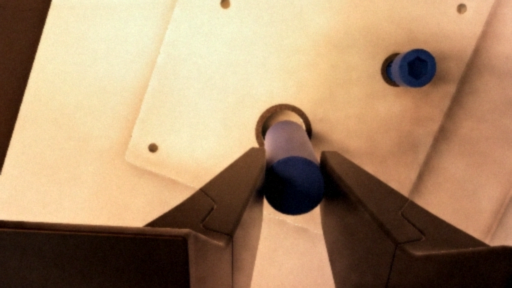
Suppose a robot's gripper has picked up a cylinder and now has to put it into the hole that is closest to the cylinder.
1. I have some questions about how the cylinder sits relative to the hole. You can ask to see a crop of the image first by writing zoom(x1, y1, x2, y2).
zoom(220, 80, 340, 200)
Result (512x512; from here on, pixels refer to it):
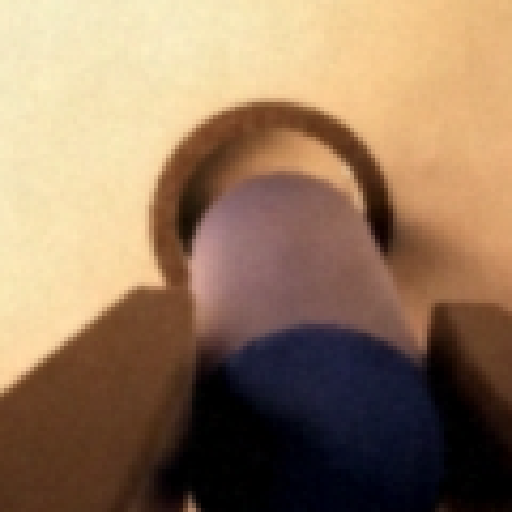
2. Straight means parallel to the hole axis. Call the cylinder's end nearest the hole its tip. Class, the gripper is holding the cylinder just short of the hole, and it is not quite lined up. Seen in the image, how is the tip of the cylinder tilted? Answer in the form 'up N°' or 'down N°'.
up 6°
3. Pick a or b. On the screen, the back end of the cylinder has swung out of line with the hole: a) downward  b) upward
a
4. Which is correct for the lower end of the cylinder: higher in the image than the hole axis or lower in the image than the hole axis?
lower
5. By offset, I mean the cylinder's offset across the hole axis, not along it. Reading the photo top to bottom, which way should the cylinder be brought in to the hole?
Toward the top
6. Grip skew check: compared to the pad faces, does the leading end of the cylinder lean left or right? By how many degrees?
0 degrees
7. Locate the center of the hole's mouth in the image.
x=271, y=222
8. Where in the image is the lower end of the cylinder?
x=283, y=259
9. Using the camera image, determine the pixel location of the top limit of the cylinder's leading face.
x=284, y=169
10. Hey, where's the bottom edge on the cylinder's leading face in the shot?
x=281, y=347
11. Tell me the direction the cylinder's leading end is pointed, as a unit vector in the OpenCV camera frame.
[0.03, -0.24, 0.97]
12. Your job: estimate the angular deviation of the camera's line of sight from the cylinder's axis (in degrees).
14
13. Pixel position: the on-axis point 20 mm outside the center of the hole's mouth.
x=286, y=250
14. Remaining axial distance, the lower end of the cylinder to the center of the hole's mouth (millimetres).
Unclear when looking along the axis: about 2 to 18 mm. A look from the side would settle it.
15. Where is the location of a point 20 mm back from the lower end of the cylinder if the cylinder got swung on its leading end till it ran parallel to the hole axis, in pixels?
x=301, y=294
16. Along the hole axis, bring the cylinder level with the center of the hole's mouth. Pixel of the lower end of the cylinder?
x=278, y=250
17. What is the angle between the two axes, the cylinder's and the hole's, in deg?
6
